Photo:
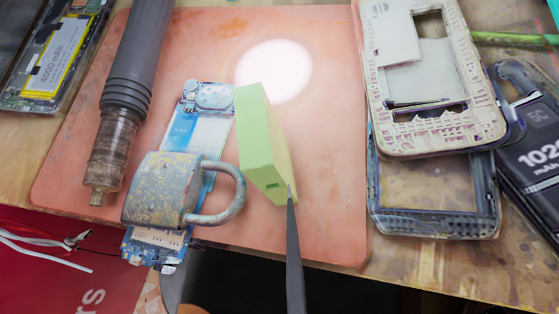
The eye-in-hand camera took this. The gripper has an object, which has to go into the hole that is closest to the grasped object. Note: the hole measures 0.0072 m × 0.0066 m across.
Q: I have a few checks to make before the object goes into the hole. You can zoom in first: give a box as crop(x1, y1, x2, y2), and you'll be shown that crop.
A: crop(240, 160, 340, 260)
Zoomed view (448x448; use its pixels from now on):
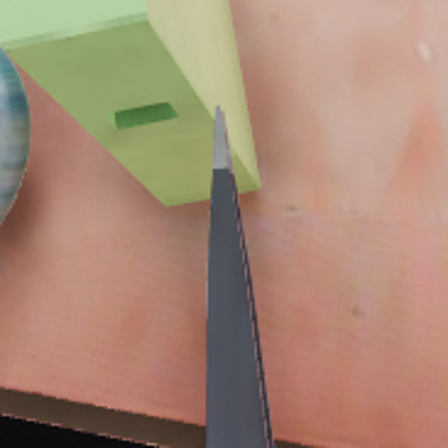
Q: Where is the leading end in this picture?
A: [219, 109]
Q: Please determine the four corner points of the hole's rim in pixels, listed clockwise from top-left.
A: [102, 114], [167, 101], [179, 117], [117, 130]
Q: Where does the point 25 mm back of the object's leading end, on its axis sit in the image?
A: [233, 347]
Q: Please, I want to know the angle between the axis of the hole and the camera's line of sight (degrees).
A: 73°
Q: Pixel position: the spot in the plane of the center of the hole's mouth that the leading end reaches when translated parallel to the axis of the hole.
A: [218, 100]
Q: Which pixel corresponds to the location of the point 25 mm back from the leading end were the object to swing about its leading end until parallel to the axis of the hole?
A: [258, 344]
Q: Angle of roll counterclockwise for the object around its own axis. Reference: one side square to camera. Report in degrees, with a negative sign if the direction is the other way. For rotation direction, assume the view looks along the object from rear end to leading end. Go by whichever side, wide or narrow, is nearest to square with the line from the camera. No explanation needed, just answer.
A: 12
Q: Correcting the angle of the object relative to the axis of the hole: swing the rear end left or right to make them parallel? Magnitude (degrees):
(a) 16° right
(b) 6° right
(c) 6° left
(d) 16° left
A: b
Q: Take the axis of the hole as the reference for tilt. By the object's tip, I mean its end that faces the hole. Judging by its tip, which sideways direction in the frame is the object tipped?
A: Right
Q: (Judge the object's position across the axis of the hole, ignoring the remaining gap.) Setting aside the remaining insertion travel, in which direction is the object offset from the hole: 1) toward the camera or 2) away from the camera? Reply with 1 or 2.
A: 1
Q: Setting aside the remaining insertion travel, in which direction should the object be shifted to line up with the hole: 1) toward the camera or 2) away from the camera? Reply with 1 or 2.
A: 2
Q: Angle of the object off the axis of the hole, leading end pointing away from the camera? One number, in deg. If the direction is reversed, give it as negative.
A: 1
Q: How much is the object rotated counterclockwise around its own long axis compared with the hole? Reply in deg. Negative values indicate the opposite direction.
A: 3
